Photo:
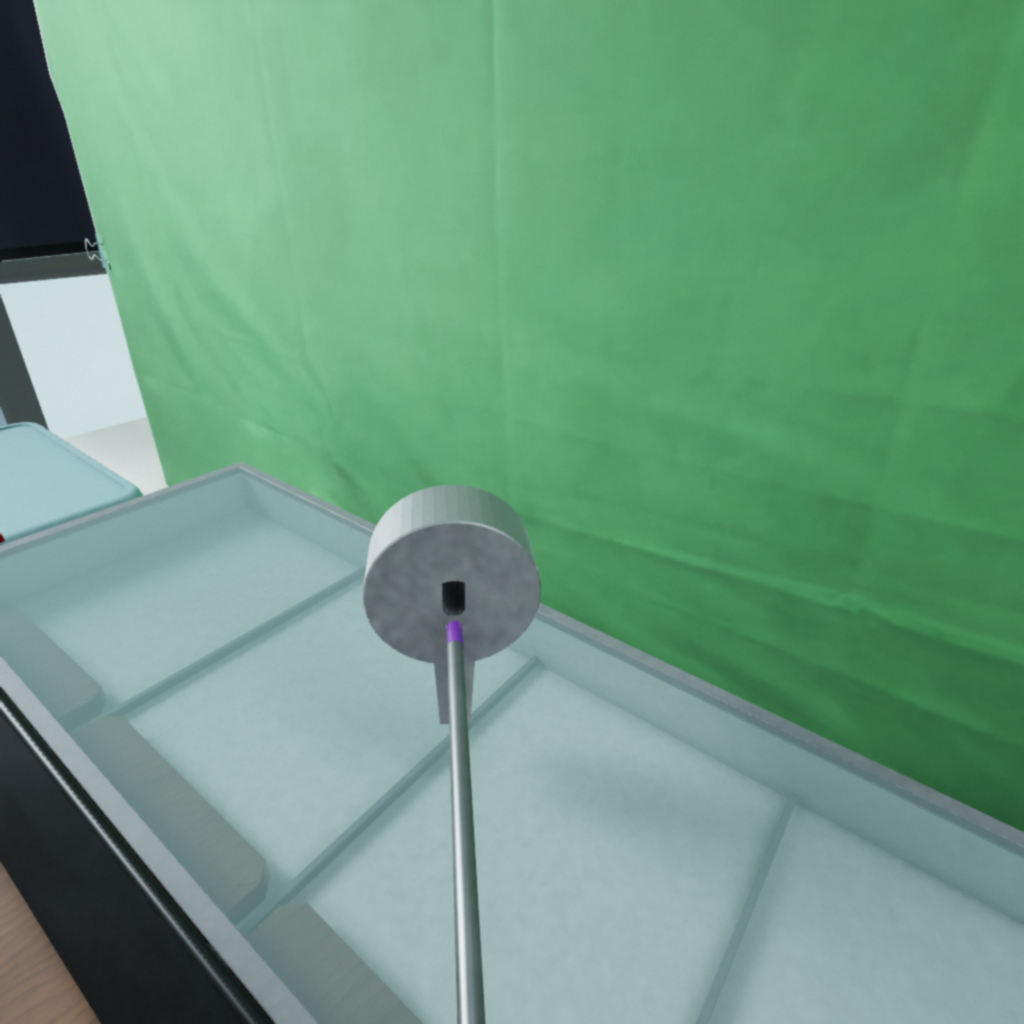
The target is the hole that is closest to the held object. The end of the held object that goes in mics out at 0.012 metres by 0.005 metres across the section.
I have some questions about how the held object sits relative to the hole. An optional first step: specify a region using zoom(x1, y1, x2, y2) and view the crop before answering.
zoom(390, 560, 590, 760)
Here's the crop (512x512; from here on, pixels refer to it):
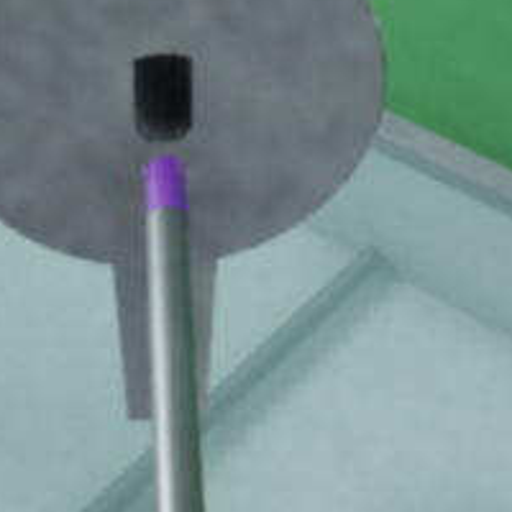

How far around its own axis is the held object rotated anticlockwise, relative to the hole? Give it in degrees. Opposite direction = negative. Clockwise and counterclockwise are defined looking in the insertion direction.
5

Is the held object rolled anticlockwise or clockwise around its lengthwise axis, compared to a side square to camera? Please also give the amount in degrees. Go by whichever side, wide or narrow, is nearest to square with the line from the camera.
Anticlockwise, 4°

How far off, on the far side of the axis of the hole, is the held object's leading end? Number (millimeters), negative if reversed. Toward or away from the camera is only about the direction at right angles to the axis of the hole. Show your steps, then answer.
Leading end at (167, 187), hole at (163, 98)
Gap along the axis ≈ 12.2 mm
Pushed straight in, it lands at (163, 130)
Its miss has a component of 31.4 px further from the camera
Scale that way ≈ 5.79 px/mm
Offset = 31.4 / 5.79 = 5.4 mm
Answer: 5.4

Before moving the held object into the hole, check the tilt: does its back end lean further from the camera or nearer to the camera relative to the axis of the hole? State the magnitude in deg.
0°

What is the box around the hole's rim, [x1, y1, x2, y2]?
[133, 54, 192, 142]

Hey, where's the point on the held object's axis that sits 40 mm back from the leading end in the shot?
(178, 427)

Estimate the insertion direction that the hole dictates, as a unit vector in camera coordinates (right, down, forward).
[-0.12, -0.49, 0.87]

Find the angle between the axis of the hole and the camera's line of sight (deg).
37°

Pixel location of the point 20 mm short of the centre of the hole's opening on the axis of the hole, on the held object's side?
(169, 195)

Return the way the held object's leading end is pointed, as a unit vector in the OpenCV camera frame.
[-0.11, -0.49, 0.86]

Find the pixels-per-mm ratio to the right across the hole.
7.3

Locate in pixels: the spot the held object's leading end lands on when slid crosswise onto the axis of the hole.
(166, 155)
